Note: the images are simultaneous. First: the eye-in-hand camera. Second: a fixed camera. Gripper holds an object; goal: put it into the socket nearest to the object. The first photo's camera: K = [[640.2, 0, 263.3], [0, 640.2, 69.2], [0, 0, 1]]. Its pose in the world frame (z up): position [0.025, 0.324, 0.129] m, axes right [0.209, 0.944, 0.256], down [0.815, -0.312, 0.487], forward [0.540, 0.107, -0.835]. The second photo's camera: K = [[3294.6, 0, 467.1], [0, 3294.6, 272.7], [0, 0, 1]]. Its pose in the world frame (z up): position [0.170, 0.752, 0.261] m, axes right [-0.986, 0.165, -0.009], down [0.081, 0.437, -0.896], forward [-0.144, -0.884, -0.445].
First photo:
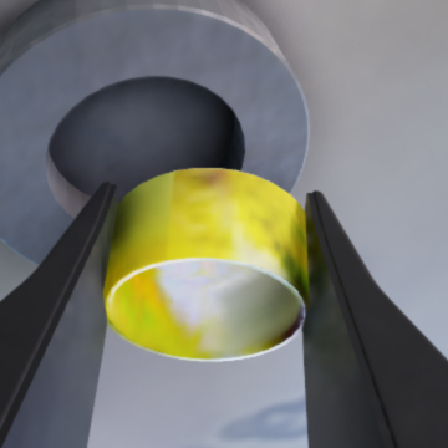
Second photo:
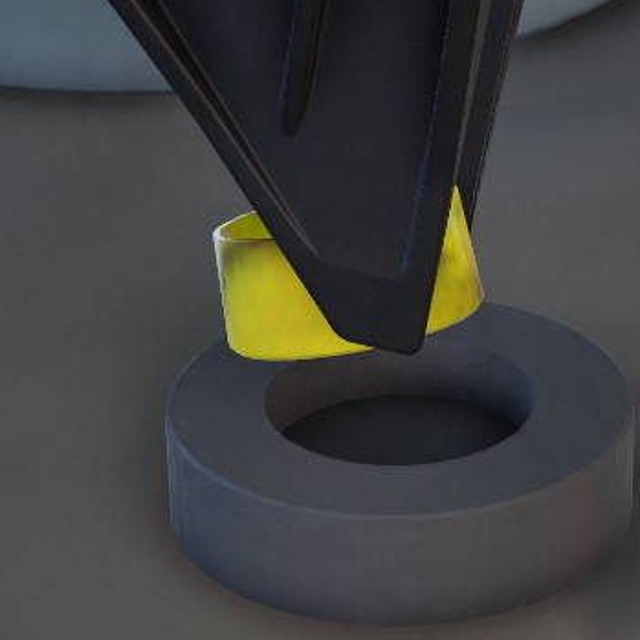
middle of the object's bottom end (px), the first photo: [211, 228]
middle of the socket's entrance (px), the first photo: [149, 161]
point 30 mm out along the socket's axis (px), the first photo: [167, 266]
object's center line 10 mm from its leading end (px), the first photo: [208, 274]
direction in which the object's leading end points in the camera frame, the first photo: [0.00, -0.65, 0.76]
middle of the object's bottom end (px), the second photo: [357, 325]
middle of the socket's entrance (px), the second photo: [399, 398]
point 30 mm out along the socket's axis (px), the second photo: [395, 222]
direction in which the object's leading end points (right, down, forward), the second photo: [0.18, 0.96, 0.19]
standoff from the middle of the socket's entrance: 17.6 mm
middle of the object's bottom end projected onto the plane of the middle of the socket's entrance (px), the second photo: [360, 429]
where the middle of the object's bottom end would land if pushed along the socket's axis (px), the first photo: [196, 173]
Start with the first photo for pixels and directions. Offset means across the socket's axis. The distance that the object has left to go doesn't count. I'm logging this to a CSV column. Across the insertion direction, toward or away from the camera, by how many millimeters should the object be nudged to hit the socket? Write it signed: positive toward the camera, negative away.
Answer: 6.2
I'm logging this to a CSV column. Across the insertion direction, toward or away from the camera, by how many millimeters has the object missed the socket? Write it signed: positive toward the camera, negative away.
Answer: -6.2
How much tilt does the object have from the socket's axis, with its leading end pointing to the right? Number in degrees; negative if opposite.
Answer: 15
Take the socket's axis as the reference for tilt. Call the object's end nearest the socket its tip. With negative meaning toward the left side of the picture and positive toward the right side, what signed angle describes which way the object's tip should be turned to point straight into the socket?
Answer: -15°
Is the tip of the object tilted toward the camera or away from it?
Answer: toward
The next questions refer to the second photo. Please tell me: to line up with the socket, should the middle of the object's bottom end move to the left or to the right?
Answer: right
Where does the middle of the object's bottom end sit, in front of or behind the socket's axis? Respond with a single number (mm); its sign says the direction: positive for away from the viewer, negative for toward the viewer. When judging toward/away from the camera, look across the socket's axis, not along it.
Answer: -9.4
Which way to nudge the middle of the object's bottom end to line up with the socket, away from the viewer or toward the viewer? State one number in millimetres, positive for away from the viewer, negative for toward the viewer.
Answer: 9.4
